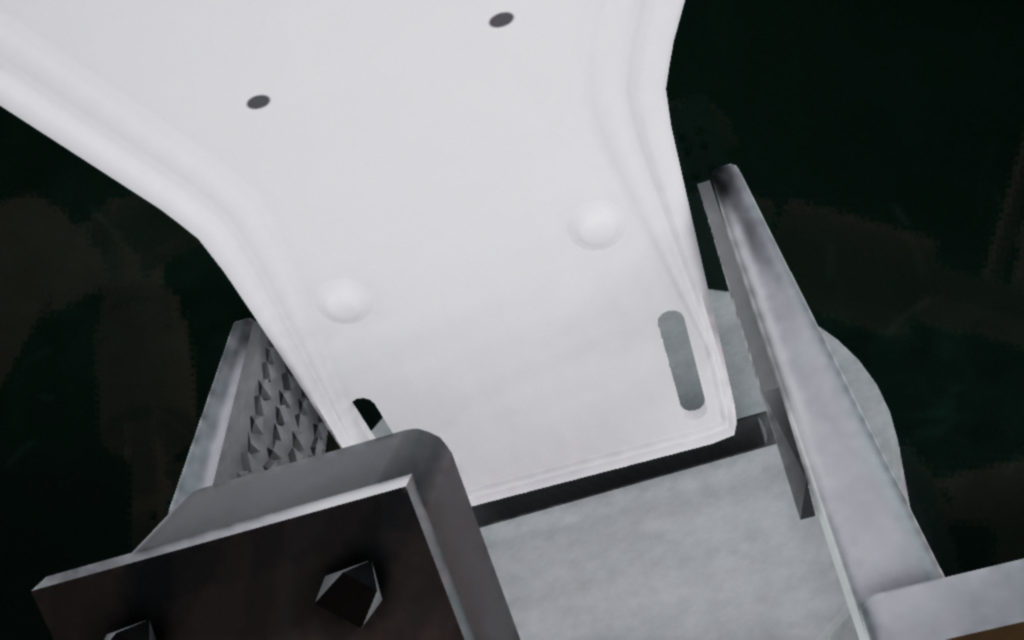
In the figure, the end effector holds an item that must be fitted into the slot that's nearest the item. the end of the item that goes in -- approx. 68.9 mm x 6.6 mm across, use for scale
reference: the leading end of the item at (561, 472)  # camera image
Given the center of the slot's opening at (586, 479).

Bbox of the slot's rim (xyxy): [417, 414, 769, 543]
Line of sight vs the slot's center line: 45°
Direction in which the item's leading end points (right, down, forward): [0.32, 0.74, 0.59]
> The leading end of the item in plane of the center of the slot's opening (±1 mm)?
No
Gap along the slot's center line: 10.5 mm
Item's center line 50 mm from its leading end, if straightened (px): (465, 262)
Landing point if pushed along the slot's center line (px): (578, 509)
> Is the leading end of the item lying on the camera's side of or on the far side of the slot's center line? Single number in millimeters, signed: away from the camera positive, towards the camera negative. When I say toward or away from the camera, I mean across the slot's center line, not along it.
-6.1
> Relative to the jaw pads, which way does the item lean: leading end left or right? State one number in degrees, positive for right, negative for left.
-1
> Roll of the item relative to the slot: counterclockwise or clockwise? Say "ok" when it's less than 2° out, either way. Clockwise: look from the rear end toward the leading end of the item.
ok
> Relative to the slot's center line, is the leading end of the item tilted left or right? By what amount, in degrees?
0°
